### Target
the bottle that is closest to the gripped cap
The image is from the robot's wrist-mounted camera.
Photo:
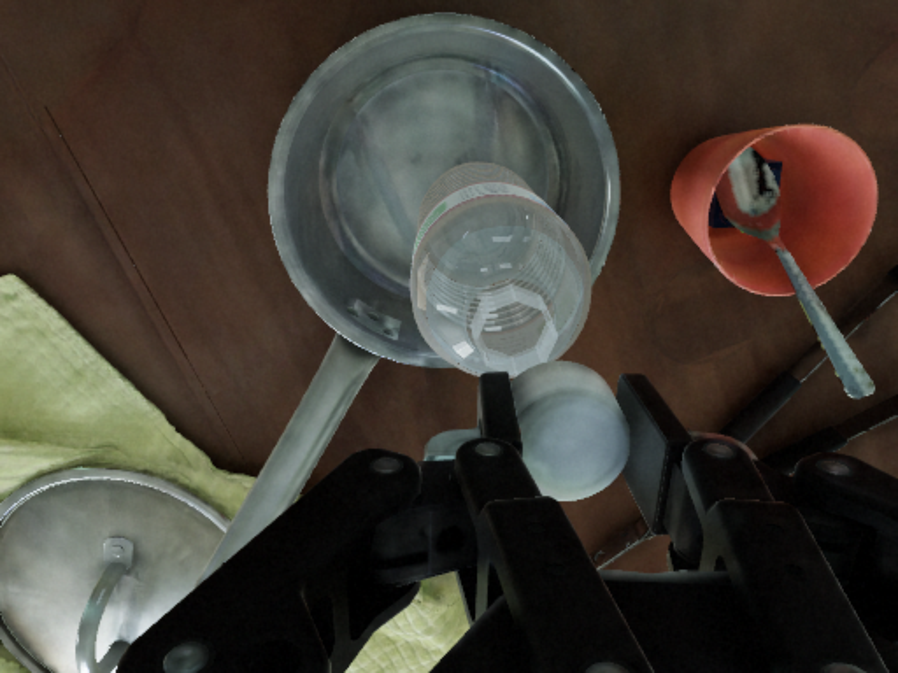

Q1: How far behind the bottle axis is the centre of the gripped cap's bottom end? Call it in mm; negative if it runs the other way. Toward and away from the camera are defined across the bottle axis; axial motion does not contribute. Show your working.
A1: Leading end at (555, 415), bottle at (515, 337)
Gap along the axis ≈ 33.5 mm
Pushed straight on, it lands at (537, 365)
Its miss has a component of 33.4 px away from the viewer
Scale that way ≈ 3.17 px/mm
Offset = 33.4 / 3.17 = 10.5 mm
Final answer: 10.5

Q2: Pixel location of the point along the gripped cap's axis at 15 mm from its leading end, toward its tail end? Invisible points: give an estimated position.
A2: (566, 445)

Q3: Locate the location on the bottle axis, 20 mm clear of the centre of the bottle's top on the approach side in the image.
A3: (524, 363)

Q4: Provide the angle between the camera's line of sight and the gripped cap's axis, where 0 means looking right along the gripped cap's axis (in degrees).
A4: 28°

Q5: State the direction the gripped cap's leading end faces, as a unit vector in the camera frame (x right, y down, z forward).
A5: [-0.02, -0.34, 0.94]

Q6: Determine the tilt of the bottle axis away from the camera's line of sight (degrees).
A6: 21°

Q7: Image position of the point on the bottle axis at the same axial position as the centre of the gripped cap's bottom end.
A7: (530, 383)
